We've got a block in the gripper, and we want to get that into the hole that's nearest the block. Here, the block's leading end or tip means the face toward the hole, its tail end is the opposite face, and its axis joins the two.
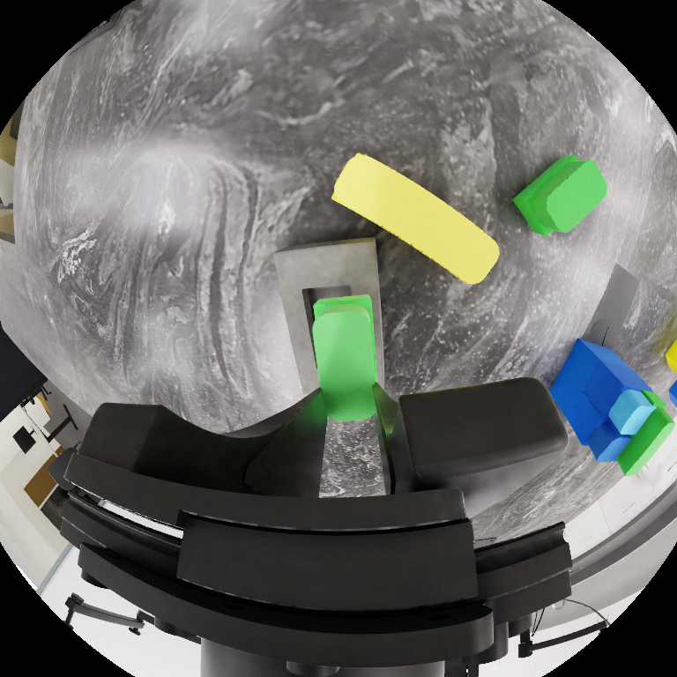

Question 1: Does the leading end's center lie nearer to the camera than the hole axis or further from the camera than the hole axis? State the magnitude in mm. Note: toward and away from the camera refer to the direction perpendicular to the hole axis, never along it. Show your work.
Leading end at (348, 346), hole at (332, 330)
Gap along the axis ≈ 23.9 mm
Pushed straight in, it lands at (353, 329)
Its miss has a component of 7.8 px nearer to the camera
Scale that way ≈ 1.25 px/mm
Offset = 7.8 / 1.25 = 6.2 mm
Final answer: Nearer, 6.2 mm

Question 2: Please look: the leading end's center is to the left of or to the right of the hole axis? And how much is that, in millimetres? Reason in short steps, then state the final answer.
Leading end at (348, 346), hole at (332, 330)
Gap along the axis ≈ 23.9 mm
Pushed straight in, it lands at (353, 329)
Its miss has a component of 19.8 px to the right
Scale that way ≈ 1.41 px/mm
Offset = 19.8 / 1.41 = 14.0 mm
Final answer: Right, 14.0 mm

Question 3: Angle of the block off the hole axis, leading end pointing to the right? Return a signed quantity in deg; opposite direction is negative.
-1

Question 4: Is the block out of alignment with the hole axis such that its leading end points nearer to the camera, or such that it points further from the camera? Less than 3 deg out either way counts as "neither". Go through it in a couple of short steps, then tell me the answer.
If it were straight, the block would be seen about 30° from end-on
It's seen about 18° from end-on
Its tail end leans 30 - 18 = 12° nearer to the camera, so its leading end points further from the camera
Final answer: Further

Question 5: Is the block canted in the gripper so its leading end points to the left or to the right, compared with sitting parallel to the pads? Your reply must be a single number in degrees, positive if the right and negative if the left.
-1

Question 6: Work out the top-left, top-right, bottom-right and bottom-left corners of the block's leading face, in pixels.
(318, 299), (369, 294), (376, 389), (330, 392)

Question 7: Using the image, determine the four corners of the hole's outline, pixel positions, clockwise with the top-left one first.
(301, 288), (350, 285), (359, 368), (316, 369)

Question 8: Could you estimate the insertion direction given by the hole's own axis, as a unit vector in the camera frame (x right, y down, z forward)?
[0.16, -0.46, 0.87]

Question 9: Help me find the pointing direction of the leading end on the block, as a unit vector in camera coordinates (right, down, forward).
[0.07, -0.28, 0.96]

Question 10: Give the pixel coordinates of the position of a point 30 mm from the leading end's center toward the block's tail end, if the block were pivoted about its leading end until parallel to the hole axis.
(341, 374)
